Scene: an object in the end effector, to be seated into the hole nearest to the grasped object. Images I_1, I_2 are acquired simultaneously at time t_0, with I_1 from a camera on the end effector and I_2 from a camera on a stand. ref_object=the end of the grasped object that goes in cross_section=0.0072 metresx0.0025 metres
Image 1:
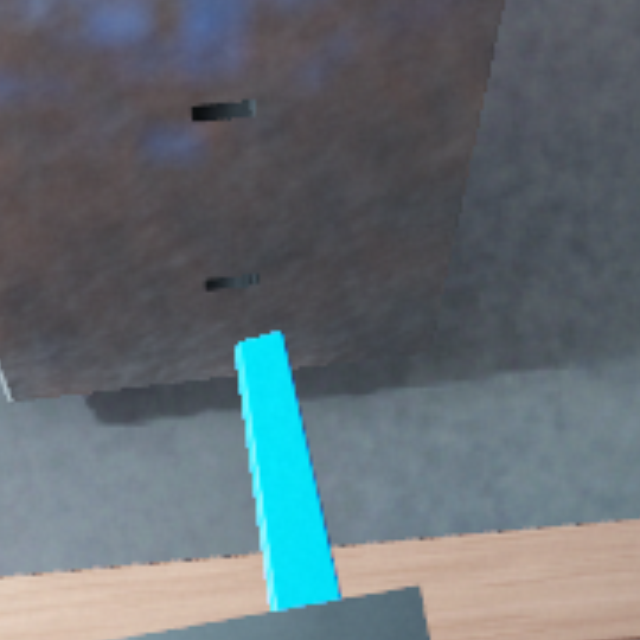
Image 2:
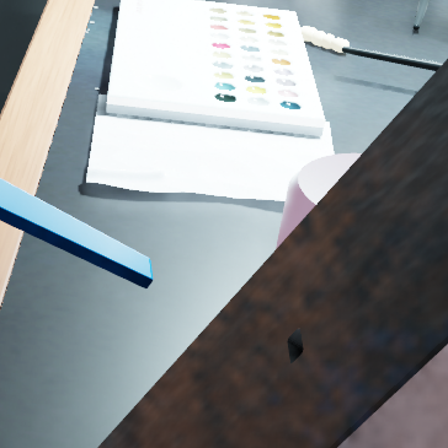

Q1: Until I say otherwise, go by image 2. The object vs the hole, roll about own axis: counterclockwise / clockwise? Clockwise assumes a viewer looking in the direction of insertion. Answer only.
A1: Clockwise

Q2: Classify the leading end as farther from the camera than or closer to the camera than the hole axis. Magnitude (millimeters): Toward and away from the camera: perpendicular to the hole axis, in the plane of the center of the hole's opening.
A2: 1.5 mm farther

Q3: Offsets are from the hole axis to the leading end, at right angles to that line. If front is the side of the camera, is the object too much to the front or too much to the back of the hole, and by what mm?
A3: Too much to the back, 1.5 mm.

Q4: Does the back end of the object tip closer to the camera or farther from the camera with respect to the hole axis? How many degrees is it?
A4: 1 deg farther
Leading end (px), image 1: x=258, y=336
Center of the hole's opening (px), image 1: x=224, y=111
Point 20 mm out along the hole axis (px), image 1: x=246, y=251
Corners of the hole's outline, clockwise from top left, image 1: x=190, y=106, x=256, y=99, x=257, y=116, x=191, y=122
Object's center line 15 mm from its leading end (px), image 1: x=279, y=452
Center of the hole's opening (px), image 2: x=295, y=345
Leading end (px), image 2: x=151, y=275
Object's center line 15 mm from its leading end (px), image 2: x=75, y=236
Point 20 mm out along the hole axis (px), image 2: x=208, y=288
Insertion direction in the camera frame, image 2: [0.81, 0.47, 0.36]
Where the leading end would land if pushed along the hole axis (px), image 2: x=282, y=359
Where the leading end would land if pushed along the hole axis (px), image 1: x=225, y=128

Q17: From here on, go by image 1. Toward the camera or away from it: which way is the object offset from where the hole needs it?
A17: Away
